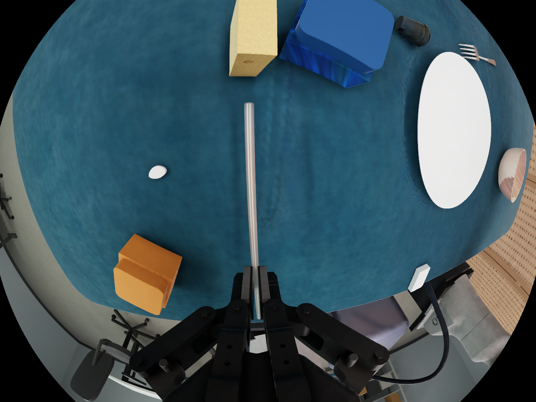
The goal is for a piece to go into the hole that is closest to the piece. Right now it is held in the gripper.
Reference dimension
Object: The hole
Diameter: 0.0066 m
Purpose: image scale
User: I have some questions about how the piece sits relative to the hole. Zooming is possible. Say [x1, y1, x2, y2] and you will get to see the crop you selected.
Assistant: [180, 40, 300, 160]
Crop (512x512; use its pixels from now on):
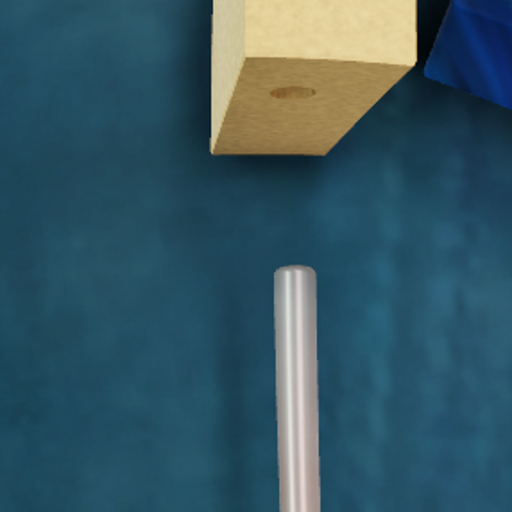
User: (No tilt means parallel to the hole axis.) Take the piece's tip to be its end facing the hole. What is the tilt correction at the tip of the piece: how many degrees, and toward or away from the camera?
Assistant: 6.5° toward the camera
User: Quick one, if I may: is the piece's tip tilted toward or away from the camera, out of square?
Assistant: Away
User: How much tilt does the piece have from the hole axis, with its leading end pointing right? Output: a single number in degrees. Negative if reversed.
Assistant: -0.2
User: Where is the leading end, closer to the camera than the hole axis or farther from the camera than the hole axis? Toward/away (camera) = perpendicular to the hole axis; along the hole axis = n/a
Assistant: Closer
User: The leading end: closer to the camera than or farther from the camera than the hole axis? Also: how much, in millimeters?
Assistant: 2 mm closer
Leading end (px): [294, 268]
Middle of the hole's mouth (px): [292, 93]
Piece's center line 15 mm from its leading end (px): [296, 370]
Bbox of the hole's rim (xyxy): [269, 86, 316, 99]
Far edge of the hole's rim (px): [292, 99]
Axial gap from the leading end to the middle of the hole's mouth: 27 mm
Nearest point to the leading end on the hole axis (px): [293, 269]
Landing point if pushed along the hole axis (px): [294, 89]
